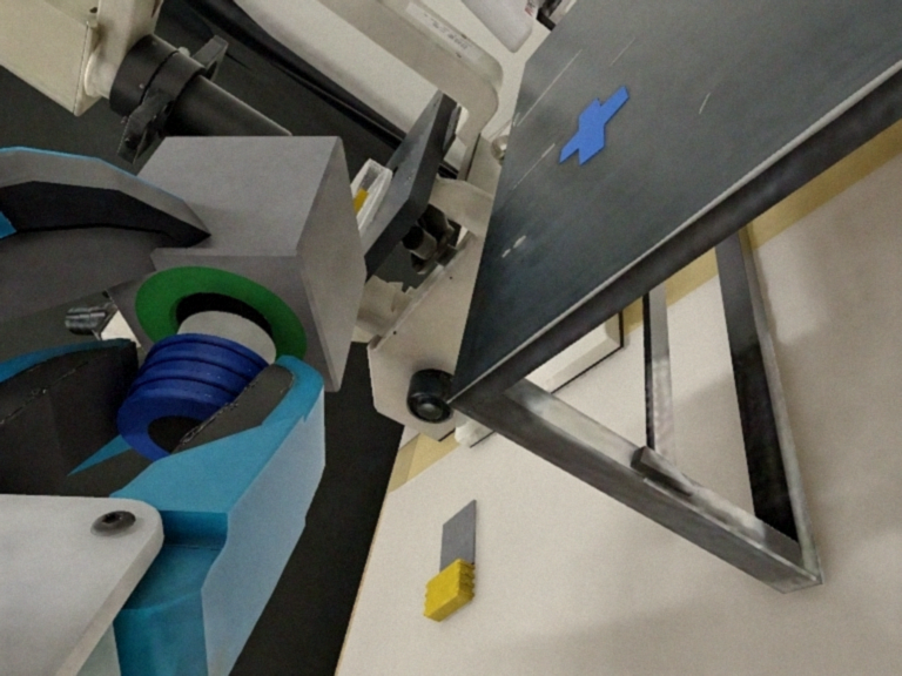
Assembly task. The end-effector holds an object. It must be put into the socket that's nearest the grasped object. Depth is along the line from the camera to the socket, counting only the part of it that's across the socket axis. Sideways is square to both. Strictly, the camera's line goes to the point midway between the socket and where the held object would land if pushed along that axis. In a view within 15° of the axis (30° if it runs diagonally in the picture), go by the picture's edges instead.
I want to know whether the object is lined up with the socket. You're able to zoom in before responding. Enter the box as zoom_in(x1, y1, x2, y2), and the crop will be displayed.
zoom_in(140, 280, 340, 480)
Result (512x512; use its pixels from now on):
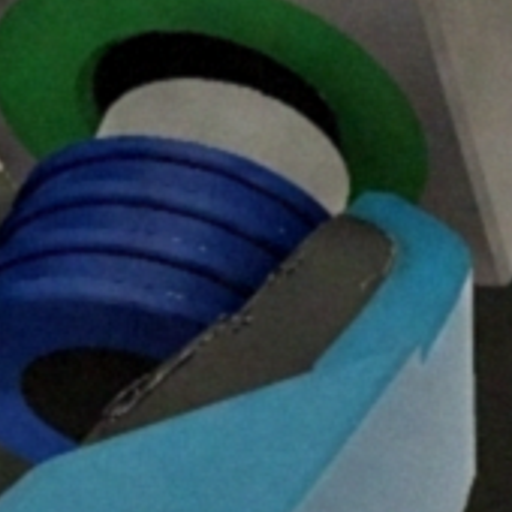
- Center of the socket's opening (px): (212, 126)
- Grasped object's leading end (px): (228, 160)
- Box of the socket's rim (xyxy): [79, 33, 341, 208]
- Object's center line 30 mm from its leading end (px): (154, 344)
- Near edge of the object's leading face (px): (259, 87)
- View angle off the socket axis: 52°
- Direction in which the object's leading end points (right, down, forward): [0.04, -0.73, 0.68]
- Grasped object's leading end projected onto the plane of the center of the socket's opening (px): (241, 128)

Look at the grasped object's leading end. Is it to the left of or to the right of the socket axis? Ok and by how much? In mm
Right, 3.6 mm

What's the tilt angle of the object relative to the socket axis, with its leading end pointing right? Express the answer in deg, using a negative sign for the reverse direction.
0
